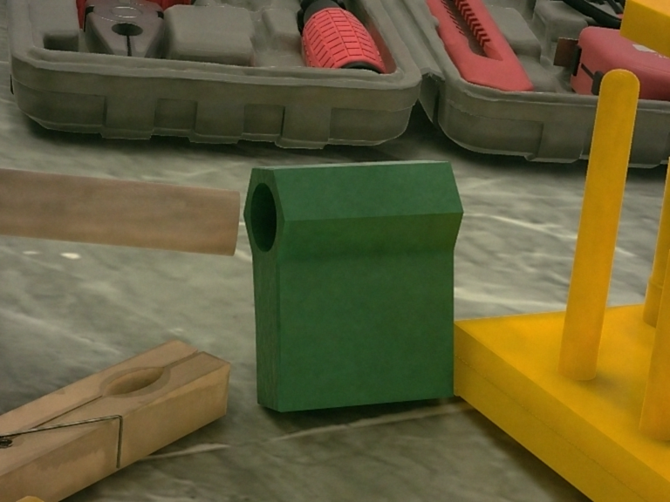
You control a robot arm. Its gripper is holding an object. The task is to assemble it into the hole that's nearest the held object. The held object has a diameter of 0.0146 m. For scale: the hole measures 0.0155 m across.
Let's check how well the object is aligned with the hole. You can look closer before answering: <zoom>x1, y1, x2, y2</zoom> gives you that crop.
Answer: <zoom>10, 70, 340, 400</zoom>
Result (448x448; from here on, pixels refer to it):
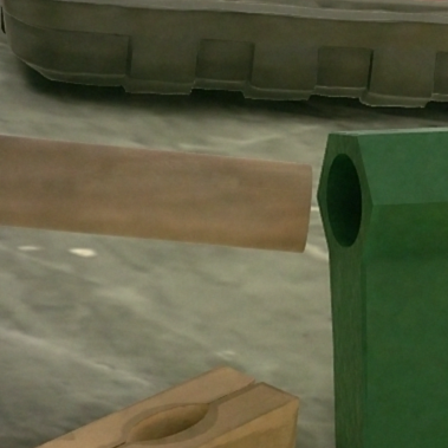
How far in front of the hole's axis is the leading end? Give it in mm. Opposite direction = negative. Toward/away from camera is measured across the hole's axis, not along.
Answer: -2.7
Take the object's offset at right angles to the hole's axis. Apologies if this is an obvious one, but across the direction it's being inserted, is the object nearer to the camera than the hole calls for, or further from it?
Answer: further
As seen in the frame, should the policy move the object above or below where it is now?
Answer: Above
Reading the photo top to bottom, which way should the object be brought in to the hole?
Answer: Toward the top
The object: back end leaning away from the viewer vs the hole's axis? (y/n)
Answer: Yes
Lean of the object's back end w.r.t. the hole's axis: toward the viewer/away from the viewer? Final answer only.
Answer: Away
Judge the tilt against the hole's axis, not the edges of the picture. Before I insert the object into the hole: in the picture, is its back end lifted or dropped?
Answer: Lifted
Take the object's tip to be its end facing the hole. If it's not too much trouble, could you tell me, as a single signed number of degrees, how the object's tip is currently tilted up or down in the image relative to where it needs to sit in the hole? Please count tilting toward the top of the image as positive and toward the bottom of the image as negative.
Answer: -8.1°
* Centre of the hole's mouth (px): (344, 200)
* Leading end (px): (307, 208)
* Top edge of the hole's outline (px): (341, 153)
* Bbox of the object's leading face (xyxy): [301, 164, 312, 253]
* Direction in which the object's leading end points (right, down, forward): [0.99, 0.09, 0.12]
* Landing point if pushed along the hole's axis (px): (338, 207)
